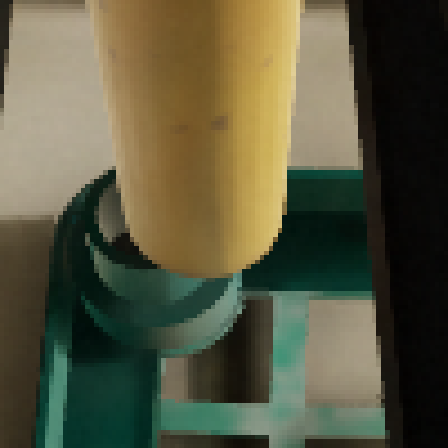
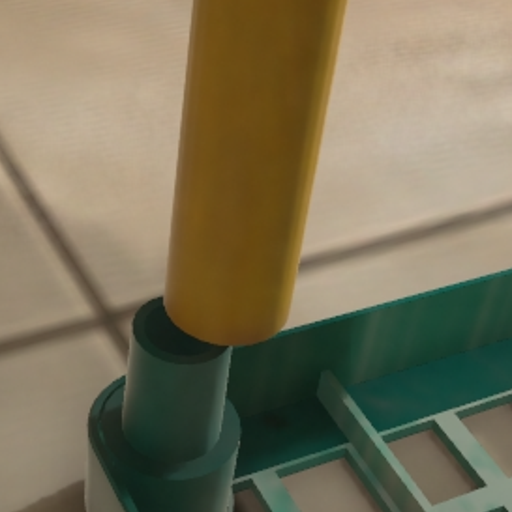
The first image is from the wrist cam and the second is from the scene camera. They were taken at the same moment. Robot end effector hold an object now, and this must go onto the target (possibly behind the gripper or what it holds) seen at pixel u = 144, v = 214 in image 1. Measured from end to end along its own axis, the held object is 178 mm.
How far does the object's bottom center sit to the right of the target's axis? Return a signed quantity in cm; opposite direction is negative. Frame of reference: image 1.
0.8
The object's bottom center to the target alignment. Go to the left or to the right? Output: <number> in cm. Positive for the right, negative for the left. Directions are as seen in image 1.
-0.8
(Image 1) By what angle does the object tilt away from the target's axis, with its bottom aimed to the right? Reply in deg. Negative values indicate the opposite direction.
-1
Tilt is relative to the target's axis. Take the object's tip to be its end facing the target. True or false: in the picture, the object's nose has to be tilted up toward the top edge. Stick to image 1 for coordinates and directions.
True
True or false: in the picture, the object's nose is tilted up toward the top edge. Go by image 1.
False
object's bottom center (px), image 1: [203, 208]
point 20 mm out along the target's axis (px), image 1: [135, 175]
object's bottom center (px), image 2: [226, 302]
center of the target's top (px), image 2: [182, 328]
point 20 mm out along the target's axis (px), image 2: [195, 226]
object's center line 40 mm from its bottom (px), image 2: [259, 75]
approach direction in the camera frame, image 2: [-0.09, 0.77, 0.63]
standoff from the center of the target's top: 0.2 cm
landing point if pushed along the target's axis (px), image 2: [224, 314]
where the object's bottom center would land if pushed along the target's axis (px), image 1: [204, 213]
